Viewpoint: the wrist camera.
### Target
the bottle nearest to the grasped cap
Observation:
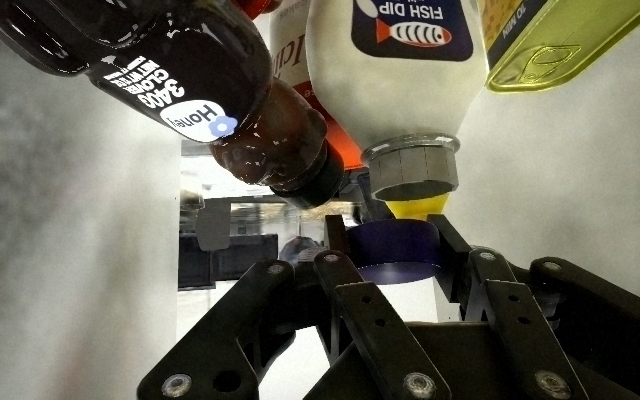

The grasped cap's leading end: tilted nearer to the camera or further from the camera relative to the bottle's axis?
further
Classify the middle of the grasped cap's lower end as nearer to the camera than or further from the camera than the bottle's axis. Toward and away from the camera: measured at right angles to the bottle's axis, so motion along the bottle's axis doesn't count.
further
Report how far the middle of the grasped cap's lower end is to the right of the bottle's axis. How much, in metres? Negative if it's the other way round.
-0.012
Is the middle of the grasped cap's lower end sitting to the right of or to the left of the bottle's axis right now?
left
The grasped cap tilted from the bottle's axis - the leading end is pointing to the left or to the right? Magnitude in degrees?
0°
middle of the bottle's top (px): x=413, y=192
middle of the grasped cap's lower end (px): x=388, y=235
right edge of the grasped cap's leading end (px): x=438, y=230
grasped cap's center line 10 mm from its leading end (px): x=390, y=258
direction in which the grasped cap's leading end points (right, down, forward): [-0.02, -0.91, 0.42]
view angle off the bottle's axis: 77°
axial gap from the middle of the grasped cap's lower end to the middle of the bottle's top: 0.016 m
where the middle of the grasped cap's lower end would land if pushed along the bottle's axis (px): x=384, y=198
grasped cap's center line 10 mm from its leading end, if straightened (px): x=390, y=259
